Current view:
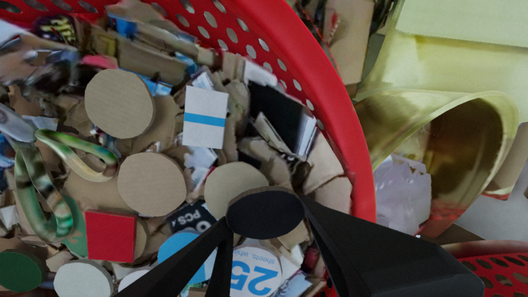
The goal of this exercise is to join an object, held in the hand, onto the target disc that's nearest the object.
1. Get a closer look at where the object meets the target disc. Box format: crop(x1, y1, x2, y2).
crop(190, 100, 380, 290)
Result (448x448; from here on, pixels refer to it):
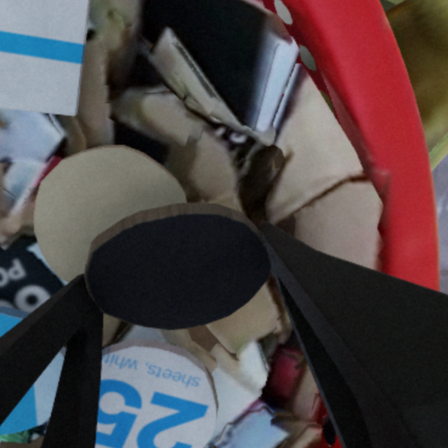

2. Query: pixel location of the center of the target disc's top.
x=111, y=224

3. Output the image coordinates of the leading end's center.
x=178, y=267

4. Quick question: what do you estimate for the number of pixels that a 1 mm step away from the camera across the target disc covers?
2.5

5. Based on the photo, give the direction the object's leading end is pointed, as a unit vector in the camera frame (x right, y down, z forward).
[-0.08, -0.51, 0.85]

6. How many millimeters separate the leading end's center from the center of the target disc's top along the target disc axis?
29.6 mm

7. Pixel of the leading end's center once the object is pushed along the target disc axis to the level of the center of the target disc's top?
x=175, y=221

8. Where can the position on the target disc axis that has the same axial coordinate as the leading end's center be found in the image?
x=96, y=271

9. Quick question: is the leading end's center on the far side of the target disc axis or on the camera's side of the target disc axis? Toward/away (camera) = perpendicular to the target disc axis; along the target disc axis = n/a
camera's side

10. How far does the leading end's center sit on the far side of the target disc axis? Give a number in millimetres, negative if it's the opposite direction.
-4.3

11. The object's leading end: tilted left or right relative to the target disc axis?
left

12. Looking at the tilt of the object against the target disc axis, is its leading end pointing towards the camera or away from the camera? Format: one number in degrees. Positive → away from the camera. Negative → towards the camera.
-20

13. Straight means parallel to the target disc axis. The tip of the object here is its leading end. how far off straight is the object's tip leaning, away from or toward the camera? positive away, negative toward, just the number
-20°
